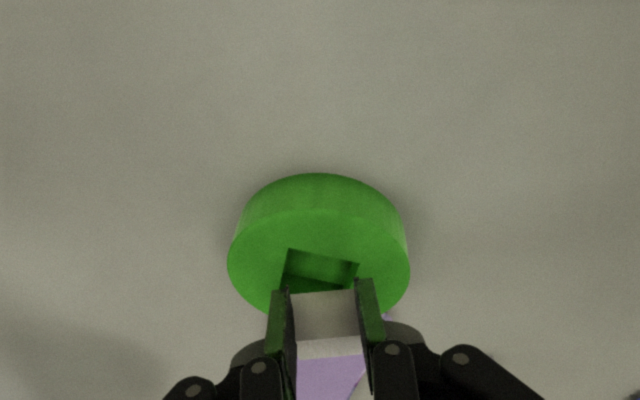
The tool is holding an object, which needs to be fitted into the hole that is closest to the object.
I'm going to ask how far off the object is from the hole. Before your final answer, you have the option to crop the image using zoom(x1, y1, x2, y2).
zoom(270, 200, 420, 350)
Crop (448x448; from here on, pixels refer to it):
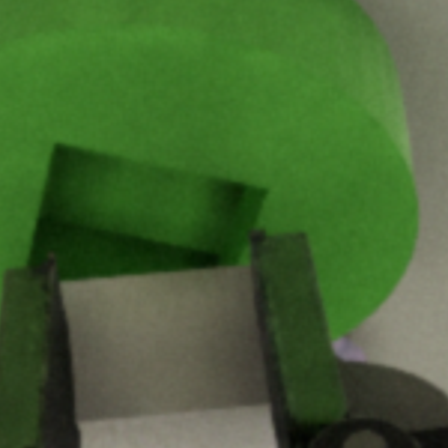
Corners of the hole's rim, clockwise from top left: (55, 142), (276, 190), (216, 311), (18, 270)

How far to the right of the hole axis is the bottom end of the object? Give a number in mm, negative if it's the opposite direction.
+4.2

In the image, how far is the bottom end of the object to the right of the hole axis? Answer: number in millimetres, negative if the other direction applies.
+4.2

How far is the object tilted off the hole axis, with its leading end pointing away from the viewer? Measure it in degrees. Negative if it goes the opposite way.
-13

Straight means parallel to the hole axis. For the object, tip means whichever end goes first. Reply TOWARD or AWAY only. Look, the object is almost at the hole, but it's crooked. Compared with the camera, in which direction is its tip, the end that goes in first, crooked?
TOWARD

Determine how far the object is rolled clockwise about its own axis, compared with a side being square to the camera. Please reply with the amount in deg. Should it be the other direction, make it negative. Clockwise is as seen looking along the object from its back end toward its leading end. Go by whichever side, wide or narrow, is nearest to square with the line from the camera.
+1
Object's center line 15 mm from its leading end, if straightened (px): (156, 396)
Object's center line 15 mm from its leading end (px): (171, 406)

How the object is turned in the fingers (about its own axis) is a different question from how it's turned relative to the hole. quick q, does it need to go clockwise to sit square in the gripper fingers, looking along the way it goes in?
no

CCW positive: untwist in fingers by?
+3°
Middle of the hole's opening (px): (141, 232)
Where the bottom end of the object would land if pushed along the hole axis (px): (166, 240)
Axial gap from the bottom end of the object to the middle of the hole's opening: 13.3 mm
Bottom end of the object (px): (162, 309)
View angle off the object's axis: 68 degrees
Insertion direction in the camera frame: [0.06, -0.64, 0.77]
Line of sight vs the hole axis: 51 degrees
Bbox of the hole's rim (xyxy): [18, 142, 276, 311]

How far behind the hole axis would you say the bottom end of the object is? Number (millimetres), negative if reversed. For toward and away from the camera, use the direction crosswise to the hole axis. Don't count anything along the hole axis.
+1.7

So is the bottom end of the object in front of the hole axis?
No

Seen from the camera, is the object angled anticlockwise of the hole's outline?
Yes
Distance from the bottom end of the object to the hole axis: 4.5 mm
